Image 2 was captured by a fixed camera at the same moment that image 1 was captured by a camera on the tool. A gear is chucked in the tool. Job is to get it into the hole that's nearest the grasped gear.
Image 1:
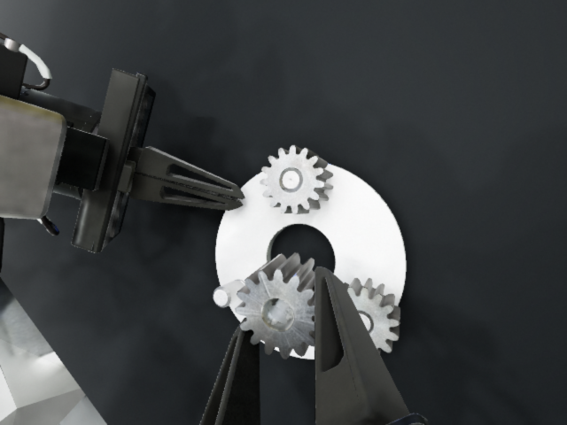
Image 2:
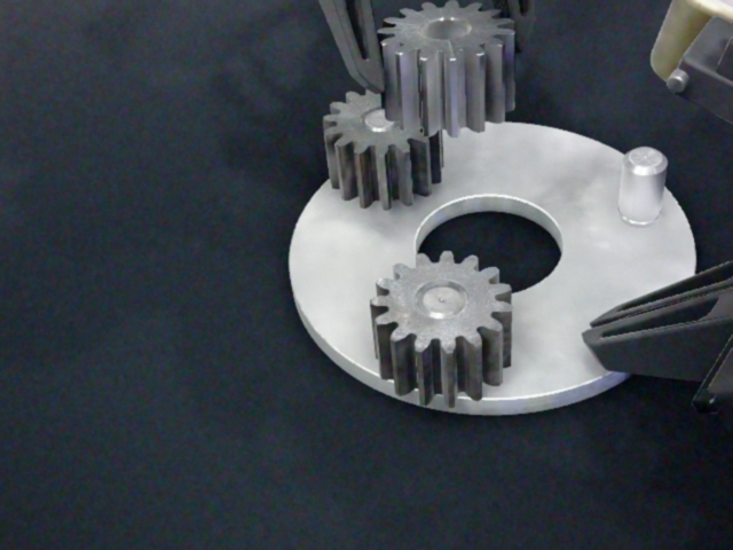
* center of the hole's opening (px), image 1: x=299, y=260
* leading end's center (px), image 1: x=295, y=291
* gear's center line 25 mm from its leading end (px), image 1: x=278, y=313
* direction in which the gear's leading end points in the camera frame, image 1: [0.34, -0.15, 0.93]
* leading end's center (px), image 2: x=447, y=105
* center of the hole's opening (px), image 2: x=488, y=243
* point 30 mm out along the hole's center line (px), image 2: x=488, y=174
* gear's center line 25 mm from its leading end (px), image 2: x=445, y=32
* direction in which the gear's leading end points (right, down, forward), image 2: [0.07, 0.80, 0.59]
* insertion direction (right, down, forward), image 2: [0.08, 0.71, 0.70]
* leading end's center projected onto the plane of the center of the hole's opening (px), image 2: x=451, y=222
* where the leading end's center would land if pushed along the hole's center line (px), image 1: x=319, y=272

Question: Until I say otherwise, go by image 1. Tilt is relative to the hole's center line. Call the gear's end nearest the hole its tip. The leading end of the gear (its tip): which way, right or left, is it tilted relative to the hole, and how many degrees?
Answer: Left, 2°

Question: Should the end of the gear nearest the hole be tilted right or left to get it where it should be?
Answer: right

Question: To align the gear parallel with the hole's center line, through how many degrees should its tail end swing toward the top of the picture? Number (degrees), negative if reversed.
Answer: 8

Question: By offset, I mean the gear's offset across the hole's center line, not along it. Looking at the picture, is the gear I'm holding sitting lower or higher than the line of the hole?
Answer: lower

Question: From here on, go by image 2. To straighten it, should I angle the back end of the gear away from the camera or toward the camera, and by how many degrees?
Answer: Toward the camera, 8 degrees

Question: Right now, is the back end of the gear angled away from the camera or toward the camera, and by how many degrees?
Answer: Away from the camera, 8 degrees

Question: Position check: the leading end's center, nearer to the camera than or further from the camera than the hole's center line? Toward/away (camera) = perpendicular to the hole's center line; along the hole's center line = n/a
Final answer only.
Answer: further
